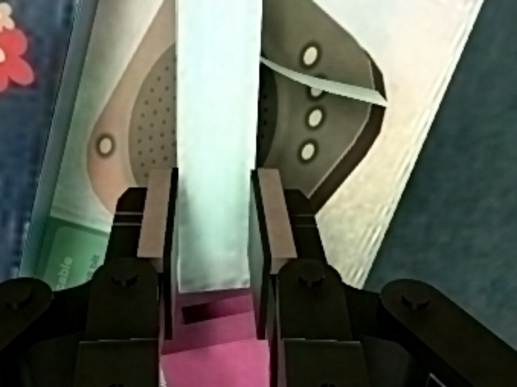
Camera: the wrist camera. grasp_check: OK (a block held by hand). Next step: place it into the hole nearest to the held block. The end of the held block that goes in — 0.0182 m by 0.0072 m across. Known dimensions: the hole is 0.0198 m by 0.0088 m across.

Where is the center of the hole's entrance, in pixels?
[218, 309]
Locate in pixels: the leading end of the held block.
[213, 285]
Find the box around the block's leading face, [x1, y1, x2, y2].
[177, 276, 249, 294]
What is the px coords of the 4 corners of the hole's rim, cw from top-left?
[181, 307], [254, 293], [258, 310], [180, 325]
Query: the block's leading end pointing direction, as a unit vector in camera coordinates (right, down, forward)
[-0.02, 0.94, 0.33]
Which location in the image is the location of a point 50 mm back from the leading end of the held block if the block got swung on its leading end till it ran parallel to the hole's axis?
[172, 97]
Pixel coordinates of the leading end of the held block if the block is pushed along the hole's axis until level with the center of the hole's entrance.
[217, 305]
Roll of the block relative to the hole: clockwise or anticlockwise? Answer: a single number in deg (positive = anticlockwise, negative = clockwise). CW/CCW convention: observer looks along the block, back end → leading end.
+4.8
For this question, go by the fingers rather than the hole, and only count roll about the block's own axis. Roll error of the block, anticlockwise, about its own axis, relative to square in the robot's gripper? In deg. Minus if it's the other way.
+5.6
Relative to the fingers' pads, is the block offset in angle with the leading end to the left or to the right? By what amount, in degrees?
right, 0.5°
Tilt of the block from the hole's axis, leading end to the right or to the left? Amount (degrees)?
left, 11.5°
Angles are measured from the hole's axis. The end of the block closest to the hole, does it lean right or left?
It leans left.
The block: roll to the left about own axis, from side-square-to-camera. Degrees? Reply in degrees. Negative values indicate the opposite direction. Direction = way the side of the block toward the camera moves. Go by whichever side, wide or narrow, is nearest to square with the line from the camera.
-6.9
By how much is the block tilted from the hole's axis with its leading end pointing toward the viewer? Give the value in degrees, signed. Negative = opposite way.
-2.3
